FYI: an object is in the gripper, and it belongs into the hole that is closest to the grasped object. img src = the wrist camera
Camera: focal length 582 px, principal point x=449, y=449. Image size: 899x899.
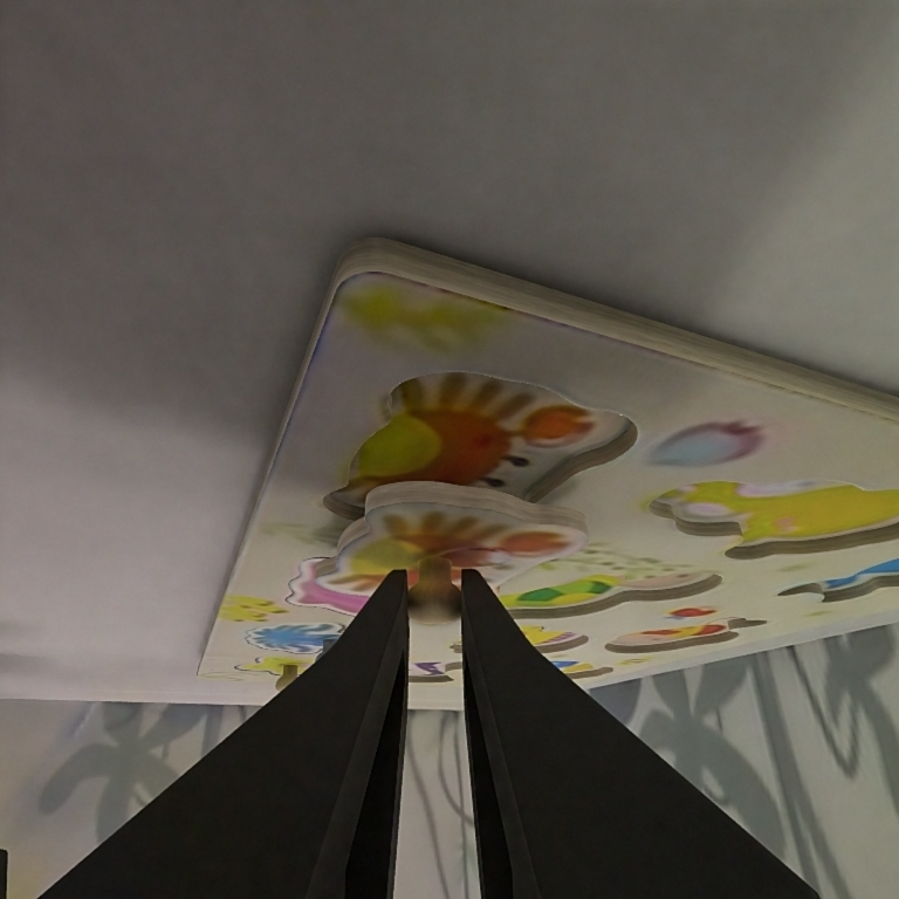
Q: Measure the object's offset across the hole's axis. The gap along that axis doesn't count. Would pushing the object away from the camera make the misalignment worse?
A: Yes
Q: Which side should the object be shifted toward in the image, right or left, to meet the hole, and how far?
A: Right, 5 mm
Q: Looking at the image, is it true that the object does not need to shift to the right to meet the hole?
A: No
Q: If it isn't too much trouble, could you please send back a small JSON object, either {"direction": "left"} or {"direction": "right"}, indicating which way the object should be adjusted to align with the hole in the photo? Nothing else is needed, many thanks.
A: {"direction": "right"}
